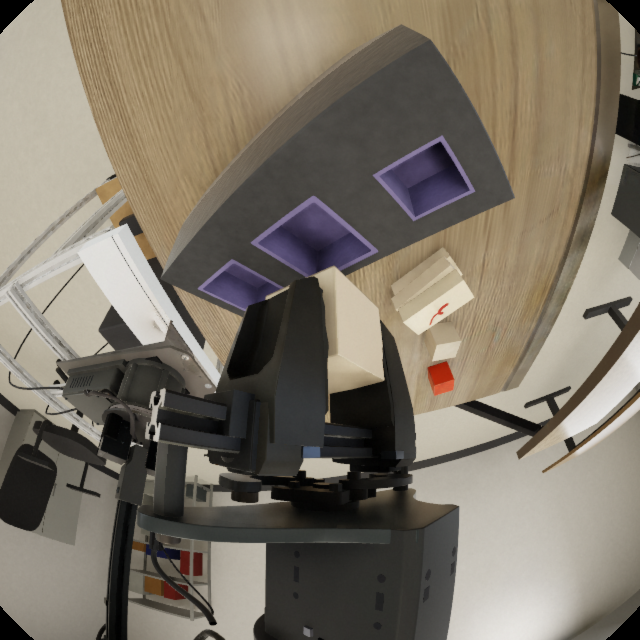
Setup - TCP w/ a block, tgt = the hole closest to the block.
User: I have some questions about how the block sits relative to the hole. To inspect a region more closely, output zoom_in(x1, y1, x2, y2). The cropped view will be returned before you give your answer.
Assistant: zoom_in(210, 180, 450, 420)
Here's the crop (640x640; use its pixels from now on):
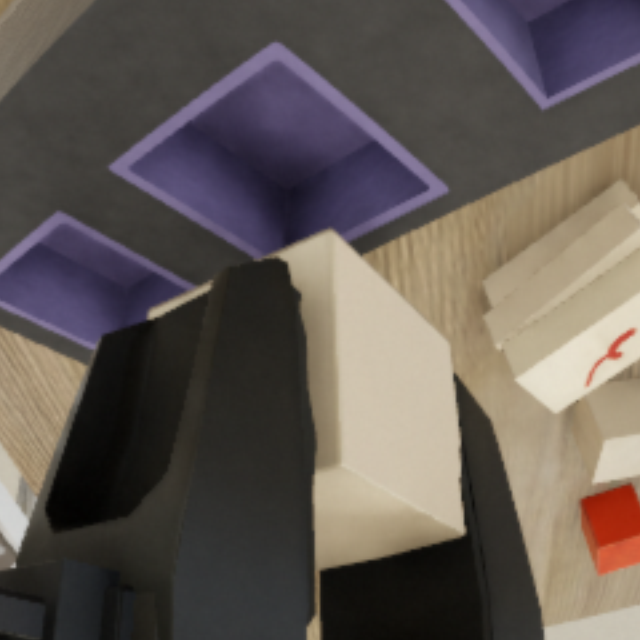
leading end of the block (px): (303, 322)
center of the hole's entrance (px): (279, 176)
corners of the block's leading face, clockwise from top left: (146, 306), (330, 221), (450, 337), (284, 394)
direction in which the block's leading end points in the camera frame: [-0.01, -0.87, 0.49]
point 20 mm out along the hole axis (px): (271, 284)
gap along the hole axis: 25.9 mm
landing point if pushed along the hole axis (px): (309, 176)
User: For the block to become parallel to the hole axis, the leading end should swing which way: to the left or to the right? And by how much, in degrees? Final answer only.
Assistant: 3° right
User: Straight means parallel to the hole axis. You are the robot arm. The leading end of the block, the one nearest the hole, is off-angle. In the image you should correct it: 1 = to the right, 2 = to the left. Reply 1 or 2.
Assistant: 1
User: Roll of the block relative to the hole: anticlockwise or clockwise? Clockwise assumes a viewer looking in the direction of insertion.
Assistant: clockwise
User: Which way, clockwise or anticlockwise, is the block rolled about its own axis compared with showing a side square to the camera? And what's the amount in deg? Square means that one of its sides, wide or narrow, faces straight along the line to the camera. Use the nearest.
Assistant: 35° anticlockwise
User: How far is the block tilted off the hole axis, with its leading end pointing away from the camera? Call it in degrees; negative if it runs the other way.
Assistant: 2
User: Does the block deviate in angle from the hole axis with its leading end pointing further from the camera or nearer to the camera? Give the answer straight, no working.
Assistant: further
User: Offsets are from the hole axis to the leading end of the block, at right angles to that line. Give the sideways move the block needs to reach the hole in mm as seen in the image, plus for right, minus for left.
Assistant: -4.6 mm
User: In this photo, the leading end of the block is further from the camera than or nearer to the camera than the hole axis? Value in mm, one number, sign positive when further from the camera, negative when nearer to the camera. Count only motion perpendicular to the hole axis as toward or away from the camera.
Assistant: -0.4
